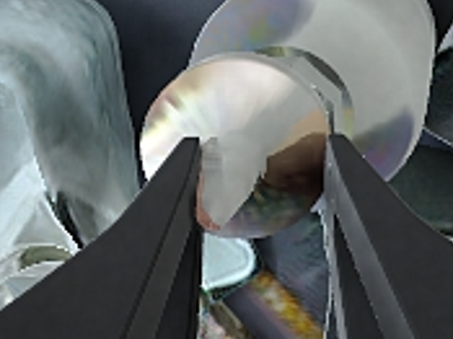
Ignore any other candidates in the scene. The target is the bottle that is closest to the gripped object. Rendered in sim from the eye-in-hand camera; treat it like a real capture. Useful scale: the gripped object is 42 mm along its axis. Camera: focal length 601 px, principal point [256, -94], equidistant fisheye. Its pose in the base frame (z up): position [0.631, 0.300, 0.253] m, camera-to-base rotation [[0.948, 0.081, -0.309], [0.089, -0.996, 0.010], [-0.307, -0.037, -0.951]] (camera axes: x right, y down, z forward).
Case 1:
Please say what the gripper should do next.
Tilt the gripped object's rear end 13° left, pivoting on its leading end. Shift the gripped object 3.9 mm right. Then guide it straight on.
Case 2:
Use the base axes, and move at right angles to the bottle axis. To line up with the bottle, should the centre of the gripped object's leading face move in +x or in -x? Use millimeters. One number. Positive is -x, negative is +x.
-3.9
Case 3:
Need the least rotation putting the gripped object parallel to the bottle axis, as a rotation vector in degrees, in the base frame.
[3, -13, 0]
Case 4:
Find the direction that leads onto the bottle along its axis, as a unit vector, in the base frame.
[0.00, 0.00, -1.00]
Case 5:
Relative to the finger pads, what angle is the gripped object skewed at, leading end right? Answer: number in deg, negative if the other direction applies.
5
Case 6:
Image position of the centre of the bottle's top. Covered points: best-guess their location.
[269, 130]
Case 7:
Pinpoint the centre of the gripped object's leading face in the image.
[242, 135]
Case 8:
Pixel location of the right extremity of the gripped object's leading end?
[330, 137]
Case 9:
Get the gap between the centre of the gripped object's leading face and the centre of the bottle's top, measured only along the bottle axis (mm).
6.9
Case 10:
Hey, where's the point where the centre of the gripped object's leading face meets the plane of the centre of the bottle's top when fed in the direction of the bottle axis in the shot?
[252, 125]
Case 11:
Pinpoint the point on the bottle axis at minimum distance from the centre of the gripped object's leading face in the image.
[259, 140]
